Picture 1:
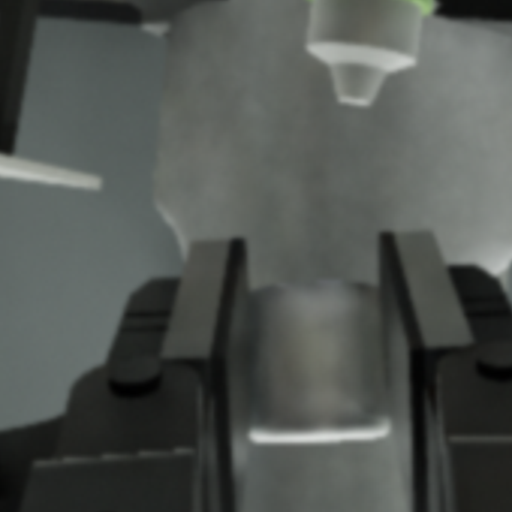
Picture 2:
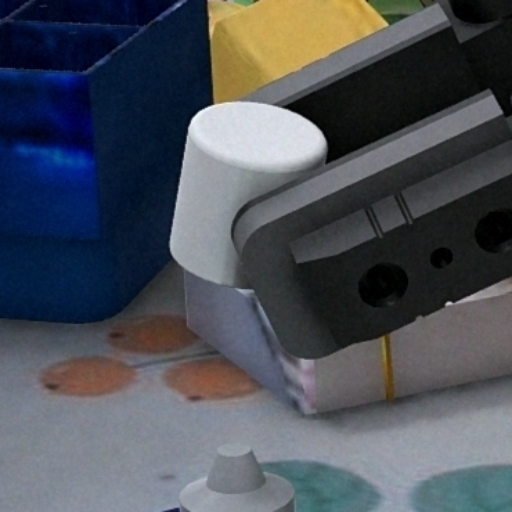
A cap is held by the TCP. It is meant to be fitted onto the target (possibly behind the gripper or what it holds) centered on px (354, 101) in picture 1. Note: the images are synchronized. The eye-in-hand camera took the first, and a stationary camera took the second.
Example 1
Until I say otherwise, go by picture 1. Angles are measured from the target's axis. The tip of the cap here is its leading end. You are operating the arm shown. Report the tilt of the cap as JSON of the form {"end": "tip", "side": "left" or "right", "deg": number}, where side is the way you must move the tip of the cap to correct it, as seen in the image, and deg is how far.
{"end": "tip", "side": "right", "deg": 10}
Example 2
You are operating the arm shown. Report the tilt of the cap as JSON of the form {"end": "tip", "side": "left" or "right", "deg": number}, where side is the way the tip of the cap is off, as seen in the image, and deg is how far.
{"end": "tip", "side": "left", "deg": 10}
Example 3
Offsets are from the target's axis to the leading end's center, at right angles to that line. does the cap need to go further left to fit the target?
no
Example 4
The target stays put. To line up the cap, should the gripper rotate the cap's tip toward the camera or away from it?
Rotate the tip 10° toward the camera.
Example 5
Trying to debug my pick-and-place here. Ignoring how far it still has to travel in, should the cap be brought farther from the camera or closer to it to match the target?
Farther
